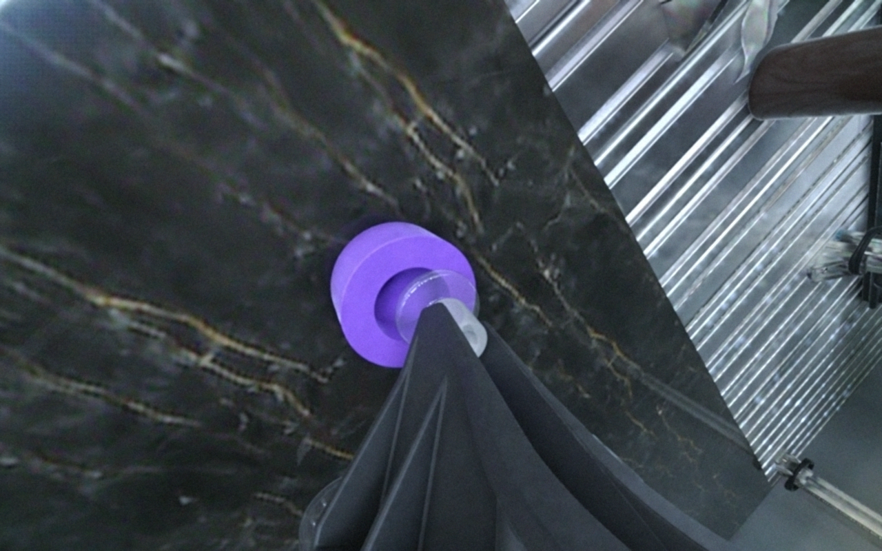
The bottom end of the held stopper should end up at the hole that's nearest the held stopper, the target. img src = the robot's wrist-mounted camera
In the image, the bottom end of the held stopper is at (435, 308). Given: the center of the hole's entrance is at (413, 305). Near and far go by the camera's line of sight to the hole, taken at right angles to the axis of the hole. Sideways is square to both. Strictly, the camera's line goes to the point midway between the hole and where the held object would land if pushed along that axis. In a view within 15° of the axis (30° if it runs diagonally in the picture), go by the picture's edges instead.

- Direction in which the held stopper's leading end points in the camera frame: [-0.36, -0.35, 0.86]
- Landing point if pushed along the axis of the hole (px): (422, 294)
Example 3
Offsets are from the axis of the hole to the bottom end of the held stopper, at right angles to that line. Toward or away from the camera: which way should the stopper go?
Away from the camera
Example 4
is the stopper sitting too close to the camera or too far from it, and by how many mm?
too close to the camera, 1.5 mm
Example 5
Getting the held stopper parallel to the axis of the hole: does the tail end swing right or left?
Right
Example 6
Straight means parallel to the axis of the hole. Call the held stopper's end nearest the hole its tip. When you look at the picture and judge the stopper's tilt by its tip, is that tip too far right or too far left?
The tip is too far right.
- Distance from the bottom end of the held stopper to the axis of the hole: 6.6 mm
